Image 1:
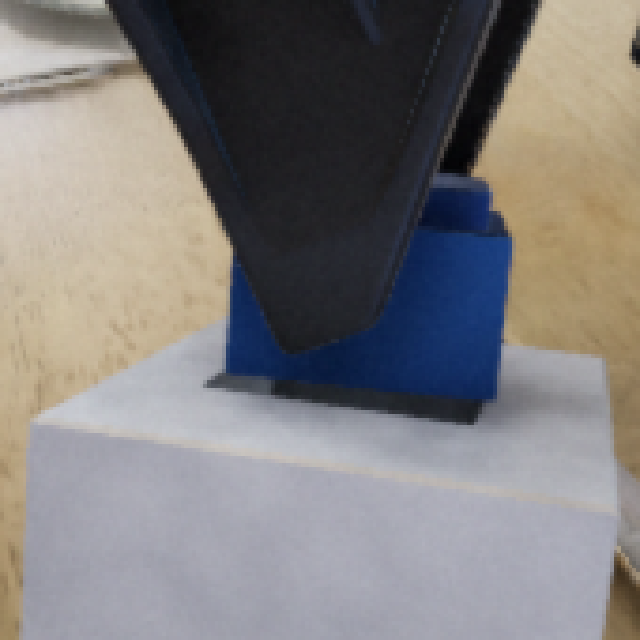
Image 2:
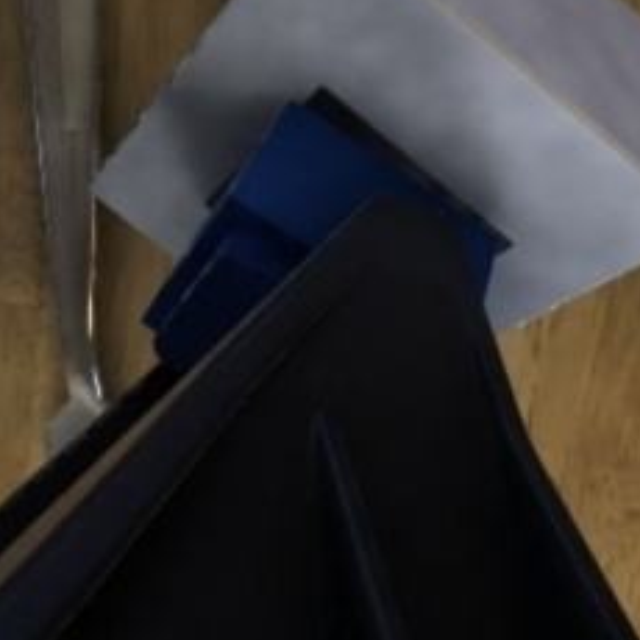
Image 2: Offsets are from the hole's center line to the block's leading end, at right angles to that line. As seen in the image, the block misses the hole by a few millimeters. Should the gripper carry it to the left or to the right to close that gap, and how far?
To the right, 0.6 mm

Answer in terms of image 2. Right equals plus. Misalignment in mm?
-0.6 mm

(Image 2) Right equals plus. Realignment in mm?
0.6 mm

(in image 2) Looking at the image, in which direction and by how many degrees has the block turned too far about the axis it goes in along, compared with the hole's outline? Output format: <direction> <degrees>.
counterclockwise 7
